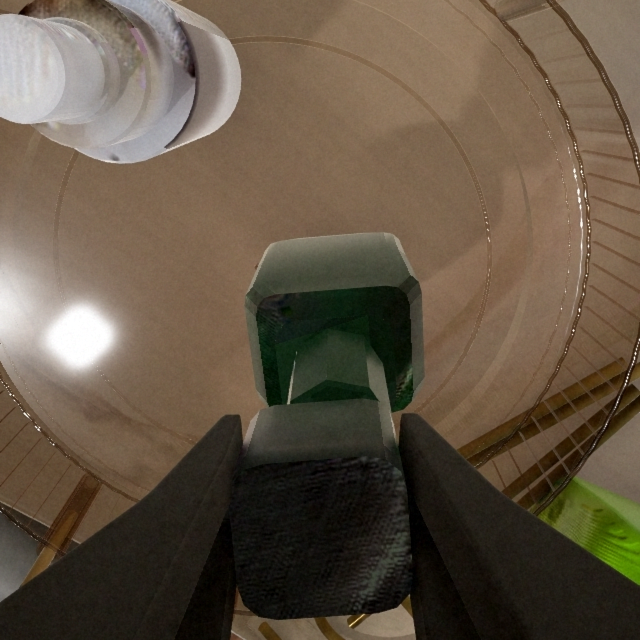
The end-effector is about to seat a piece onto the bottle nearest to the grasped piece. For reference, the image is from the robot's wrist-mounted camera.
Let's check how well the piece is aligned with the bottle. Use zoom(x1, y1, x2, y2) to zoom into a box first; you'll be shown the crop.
zoom(220, 280, 580, 640)
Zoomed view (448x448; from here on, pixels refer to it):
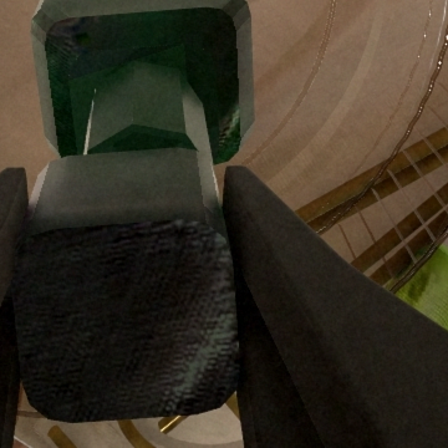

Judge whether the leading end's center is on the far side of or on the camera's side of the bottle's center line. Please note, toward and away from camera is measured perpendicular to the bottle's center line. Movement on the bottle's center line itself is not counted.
Far side

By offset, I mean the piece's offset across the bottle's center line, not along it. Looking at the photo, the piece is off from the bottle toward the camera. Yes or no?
No

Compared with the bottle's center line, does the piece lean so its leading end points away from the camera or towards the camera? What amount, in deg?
Away, 14°

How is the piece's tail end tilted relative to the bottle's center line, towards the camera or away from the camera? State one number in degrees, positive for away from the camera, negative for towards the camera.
-14

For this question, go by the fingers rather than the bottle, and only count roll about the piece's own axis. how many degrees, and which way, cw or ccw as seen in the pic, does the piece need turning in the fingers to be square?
5° cw

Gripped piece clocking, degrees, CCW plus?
+5°

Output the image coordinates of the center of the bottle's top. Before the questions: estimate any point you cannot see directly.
[145, 185]

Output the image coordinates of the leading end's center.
[129, 235]

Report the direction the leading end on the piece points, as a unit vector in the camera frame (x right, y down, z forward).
[0.02, -0.11, 0.99]

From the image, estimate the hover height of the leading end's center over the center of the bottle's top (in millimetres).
6.5 mm

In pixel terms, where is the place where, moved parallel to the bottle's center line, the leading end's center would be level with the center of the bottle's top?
[130, 214]

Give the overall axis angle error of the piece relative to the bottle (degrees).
14°
